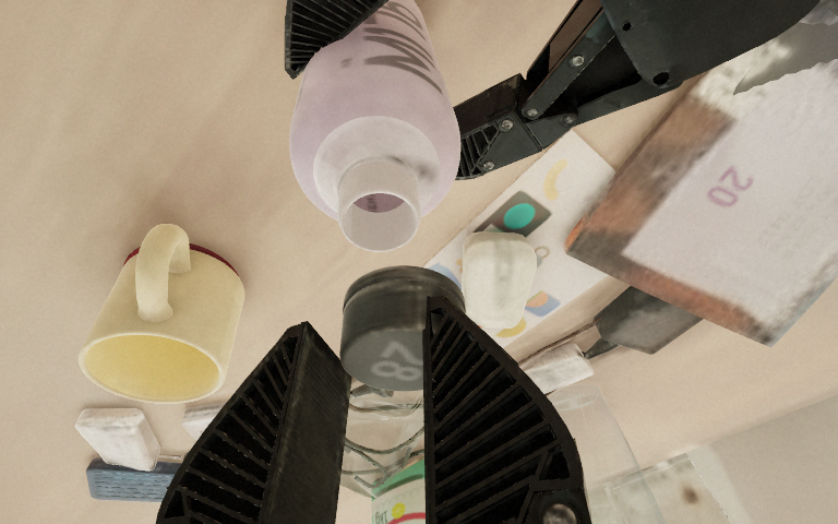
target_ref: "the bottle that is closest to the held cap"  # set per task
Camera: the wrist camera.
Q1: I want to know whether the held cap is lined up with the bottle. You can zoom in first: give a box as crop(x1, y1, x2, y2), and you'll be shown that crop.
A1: crop(260, 140, 550, 430)
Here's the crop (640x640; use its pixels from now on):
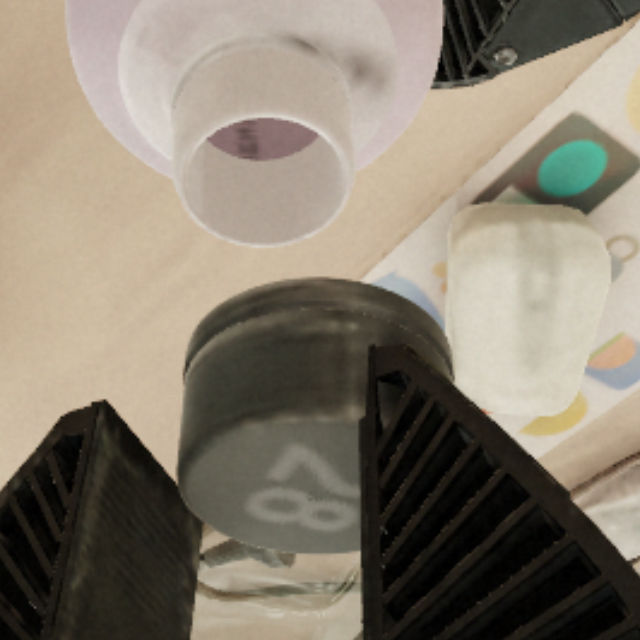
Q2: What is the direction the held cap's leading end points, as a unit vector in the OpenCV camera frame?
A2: [-0.01, -0.74, 0.67]
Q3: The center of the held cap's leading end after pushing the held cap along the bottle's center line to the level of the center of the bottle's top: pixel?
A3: (304, 193)
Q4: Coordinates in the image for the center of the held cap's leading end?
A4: (319, 362)
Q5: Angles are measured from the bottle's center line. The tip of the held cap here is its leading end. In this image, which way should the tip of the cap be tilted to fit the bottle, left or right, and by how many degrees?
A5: Left, 5 degrees
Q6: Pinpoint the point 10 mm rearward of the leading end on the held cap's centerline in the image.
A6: (318, 436)
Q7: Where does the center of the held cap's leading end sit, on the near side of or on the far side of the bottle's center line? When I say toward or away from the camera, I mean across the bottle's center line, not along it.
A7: Far side
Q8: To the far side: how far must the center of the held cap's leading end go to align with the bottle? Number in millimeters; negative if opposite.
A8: -2.3
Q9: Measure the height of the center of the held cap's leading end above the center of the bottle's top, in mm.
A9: 31.0
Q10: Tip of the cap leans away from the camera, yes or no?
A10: No
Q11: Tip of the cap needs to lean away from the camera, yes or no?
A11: Yes
